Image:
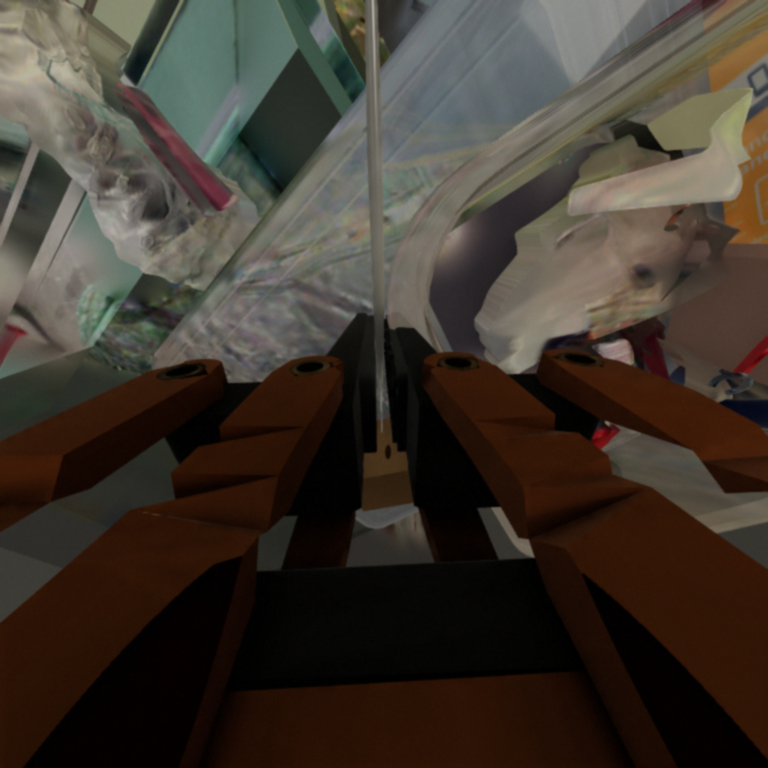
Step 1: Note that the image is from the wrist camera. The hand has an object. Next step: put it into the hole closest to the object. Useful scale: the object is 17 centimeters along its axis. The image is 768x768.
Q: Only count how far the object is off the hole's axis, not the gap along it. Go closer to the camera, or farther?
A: Closer.
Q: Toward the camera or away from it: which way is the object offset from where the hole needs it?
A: Away
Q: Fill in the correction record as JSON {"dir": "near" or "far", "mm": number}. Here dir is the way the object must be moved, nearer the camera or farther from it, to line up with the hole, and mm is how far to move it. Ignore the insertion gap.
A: {"dir": "near", "mm": 2.3}
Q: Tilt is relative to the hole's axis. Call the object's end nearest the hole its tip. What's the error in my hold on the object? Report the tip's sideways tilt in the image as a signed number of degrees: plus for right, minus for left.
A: -14°
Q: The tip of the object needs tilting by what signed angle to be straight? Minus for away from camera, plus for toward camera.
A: -4°
